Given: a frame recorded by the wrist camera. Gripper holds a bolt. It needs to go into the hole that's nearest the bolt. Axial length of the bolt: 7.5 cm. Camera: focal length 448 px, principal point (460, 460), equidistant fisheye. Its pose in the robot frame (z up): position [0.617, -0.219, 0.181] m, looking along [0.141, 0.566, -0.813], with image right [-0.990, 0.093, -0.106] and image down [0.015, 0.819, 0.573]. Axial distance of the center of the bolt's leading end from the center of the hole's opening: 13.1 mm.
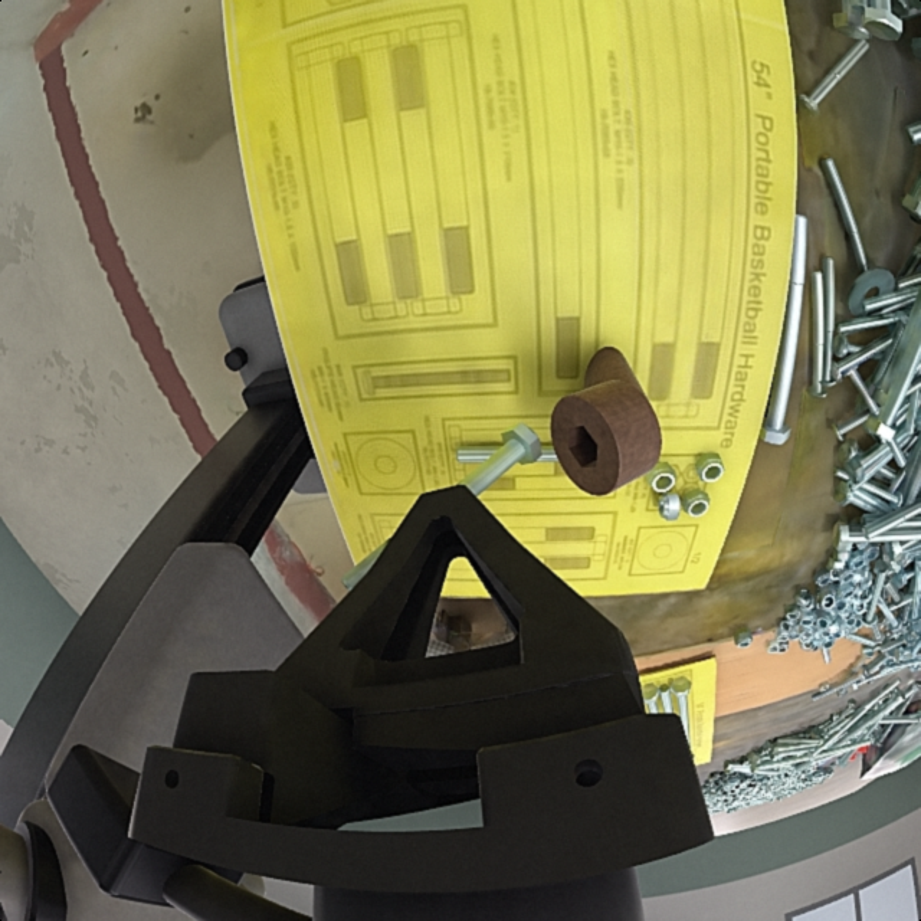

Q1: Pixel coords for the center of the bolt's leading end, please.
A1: (527, 439)

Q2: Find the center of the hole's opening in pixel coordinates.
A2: (582, 447)

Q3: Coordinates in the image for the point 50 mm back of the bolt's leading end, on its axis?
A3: (415, 534)

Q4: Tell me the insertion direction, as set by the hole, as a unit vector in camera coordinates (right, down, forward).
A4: [0.87, -0.34, 0.35]

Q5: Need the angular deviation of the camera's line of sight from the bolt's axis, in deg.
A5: 58°

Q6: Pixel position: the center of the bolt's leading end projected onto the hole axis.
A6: (551, 460)

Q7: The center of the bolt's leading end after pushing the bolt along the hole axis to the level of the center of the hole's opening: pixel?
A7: (557, 427)

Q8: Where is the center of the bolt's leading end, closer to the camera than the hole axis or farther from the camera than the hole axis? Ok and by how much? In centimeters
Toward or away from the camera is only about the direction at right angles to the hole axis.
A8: Farther, 0.92 cm

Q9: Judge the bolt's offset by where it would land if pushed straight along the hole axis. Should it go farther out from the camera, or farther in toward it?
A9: Farther in toward the camera, 9.2 mm.

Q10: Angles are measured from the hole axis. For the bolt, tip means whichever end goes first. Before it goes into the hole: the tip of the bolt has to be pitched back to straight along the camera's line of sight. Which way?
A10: Toward the lens

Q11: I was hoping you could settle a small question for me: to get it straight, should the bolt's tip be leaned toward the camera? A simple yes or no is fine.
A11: Yes

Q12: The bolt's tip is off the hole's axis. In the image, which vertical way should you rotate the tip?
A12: Down

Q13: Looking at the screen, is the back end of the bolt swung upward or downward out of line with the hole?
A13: downward

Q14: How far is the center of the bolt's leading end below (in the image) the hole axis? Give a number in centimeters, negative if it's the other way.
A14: -0.94

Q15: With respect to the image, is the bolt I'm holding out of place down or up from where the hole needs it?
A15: up

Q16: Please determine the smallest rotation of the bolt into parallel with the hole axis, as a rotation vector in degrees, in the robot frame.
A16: [6, 13, -8]

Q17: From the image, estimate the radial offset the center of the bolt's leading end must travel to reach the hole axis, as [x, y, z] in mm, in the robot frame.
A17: [-7.5, 1.3, 10.8]
